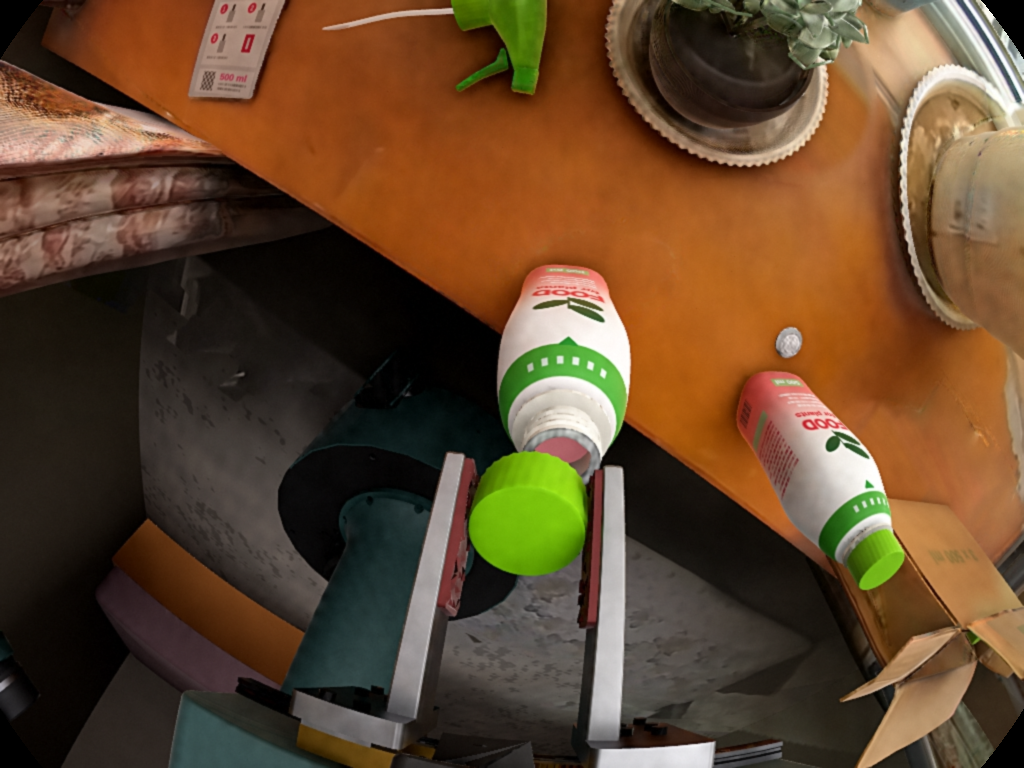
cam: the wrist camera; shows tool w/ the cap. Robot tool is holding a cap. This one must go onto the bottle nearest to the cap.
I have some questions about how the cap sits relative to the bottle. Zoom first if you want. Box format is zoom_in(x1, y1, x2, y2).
zoom_in(460, 390, 650, 580)
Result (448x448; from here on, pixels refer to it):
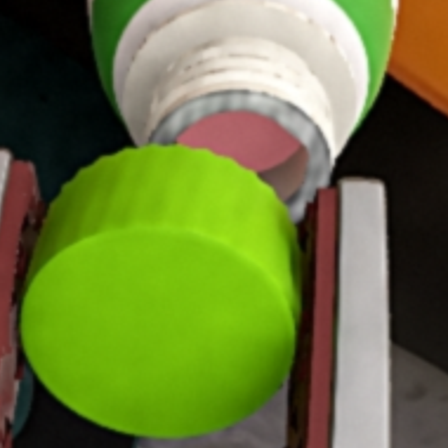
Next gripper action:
Tilt the cap's back end 8° farther from the camera, pivoting on its leading end. Shift the cap 7.7 mm right and 1.4 mm closer to the camera. Then push it straight on.
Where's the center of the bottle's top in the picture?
(237, 169)
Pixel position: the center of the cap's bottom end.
(169, 258)
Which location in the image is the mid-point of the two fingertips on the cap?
(172, 204)
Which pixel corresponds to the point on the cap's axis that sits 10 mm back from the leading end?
(161, 308)
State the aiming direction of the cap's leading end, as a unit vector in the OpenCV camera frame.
[0.13, -0.32, 0.94]
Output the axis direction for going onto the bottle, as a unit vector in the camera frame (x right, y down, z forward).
[0.12, -0.44, 0.89]
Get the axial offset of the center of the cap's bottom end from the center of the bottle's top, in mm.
17.2
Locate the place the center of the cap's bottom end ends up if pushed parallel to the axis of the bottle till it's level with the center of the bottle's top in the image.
(179, 172)
